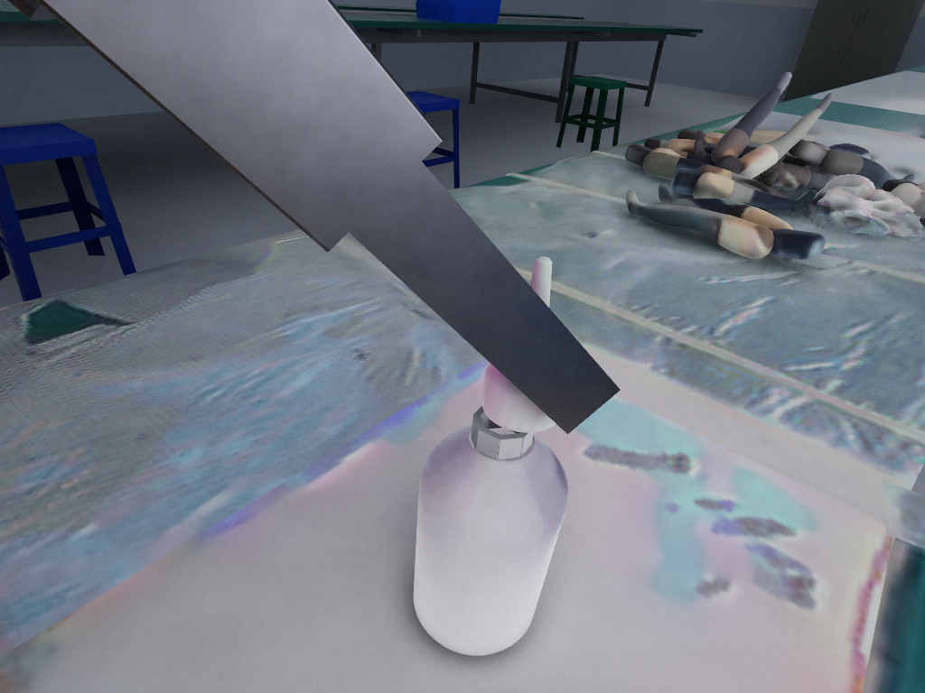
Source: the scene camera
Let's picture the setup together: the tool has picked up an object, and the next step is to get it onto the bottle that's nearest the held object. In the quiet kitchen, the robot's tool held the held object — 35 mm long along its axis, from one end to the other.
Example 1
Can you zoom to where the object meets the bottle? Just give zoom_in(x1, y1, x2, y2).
zoom_in(350, 210, 680, 540)
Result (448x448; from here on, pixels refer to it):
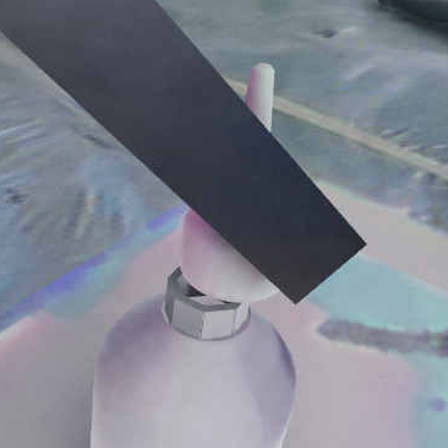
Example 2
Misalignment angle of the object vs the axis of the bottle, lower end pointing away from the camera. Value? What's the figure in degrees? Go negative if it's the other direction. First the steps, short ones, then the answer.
If it were straight, the object would be seen about 53° from end-on
It's seen about 46° from end-on
Its rear end leans 53 - 46 = 7° nearer to the camera, so its lower end points further from the camera
Final answer: 7
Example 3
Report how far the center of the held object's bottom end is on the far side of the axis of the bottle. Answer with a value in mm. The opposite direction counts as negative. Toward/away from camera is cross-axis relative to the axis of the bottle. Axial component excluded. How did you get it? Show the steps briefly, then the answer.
Lower end at (233, 268), bottle at (209, 284)
Gap along the axis ≈ 2.5 mm
Pushed straight on, it lands at (231, 281)
Its miss has a component of 6.8 px further from the camera
Scale that way ≈ 4.11 px/mm
Offset = 6.8 / 4.11 = 1.7 mm
Final answer: 1.7
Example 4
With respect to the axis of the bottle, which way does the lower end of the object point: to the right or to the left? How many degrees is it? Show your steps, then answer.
Lower end at (233, 268)
30 mm back along its center line: (258, 98)
If it were straight, that would be at (262, 87)
The difference has a component of 2.6 px to the left
At about 7.79 px/mm, that's 2.6 / 7.79 = 0.3 mm
Its rear end leans asin(0.3 / 30) = 1° that way, so its lower end points to the right
Final answer: right, 1°
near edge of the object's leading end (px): (228, 308)
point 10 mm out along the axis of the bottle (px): (216, 230)
